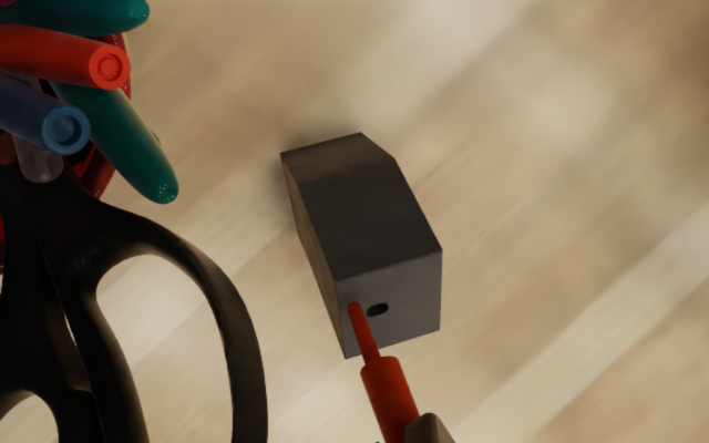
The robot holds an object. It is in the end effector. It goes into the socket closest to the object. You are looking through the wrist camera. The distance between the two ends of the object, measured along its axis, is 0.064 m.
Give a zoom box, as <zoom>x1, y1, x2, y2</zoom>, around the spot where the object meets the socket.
<zoom>250, 230, 430, 410</zoom>
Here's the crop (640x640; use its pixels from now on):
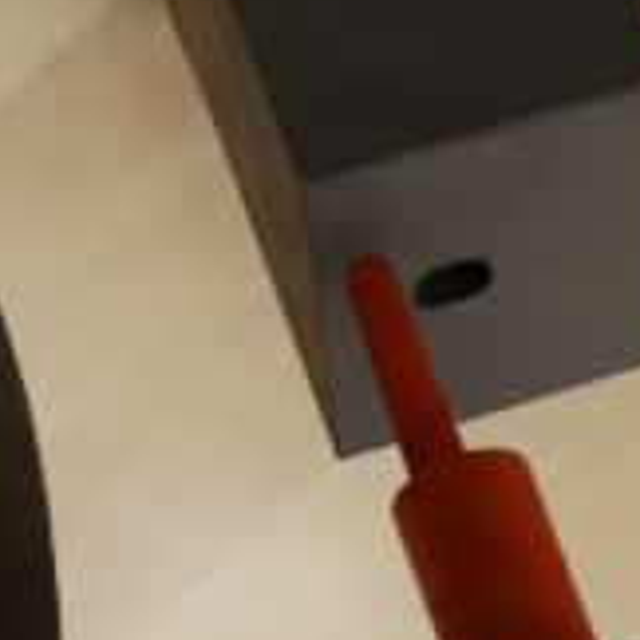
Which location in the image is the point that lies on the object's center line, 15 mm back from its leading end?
x=427, y=434
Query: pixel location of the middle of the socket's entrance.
x=452, y=283
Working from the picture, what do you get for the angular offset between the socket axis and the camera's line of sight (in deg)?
56
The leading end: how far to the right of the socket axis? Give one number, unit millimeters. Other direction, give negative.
-5
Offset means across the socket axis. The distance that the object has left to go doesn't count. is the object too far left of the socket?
yes
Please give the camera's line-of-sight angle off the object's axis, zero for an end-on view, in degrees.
55
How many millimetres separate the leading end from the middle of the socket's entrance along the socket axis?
2 mm
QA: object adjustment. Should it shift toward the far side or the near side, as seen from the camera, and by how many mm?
Far side, 9 mm
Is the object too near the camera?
Yes
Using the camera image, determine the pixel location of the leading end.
x=363, y=262
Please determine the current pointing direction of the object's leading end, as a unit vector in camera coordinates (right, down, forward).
[-0.29, -0.71, 0.65]
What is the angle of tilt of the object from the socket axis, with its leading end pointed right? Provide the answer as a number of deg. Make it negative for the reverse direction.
1
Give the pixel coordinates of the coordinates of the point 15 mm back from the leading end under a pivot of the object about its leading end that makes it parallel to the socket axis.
x=431, y=433
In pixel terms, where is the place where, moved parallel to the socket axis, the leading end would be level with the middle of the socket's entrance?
x=356, y=244
